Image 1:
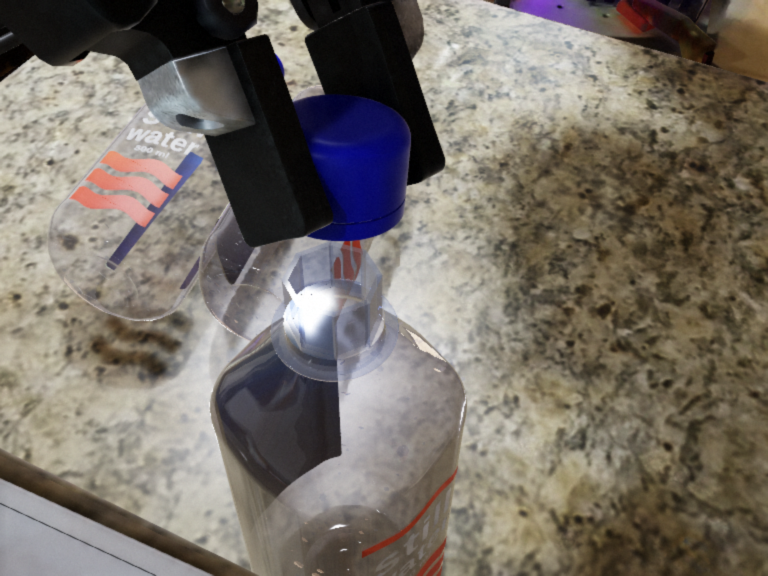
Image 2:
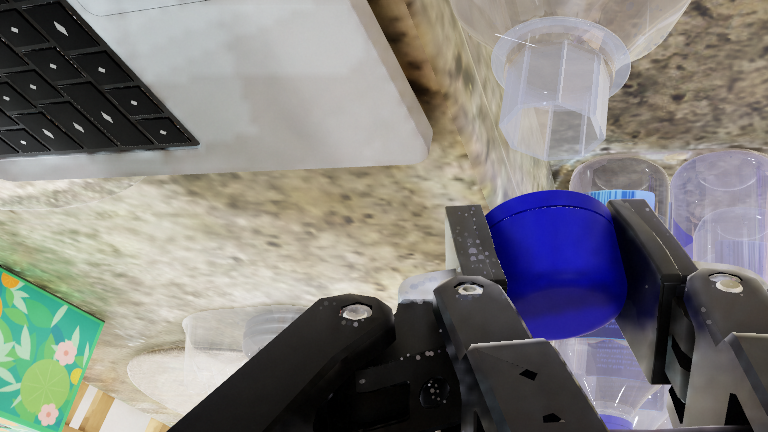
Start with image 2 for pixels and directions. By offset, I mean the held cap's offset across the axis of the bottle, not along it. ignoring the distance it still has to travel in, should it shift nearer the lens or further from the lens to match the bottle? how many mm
nearer the lens, 1.9 mm
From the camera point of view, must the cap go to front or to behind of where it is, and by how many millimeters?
To front, 1.9 mm
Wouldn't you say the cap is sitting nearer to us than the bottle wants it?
No
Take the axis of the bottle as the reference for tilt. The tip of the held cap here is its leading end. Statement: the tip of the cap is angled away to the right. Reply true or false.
false
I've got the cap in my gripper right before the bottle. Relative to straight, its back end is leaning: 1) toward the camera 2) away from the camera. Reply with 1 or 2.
1
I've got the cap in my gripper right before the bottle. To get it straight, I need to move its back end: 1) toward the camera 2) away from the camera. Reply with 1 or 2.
2
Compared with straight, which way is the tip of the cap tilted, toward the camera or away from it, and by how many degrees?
Away from the camera, 6°
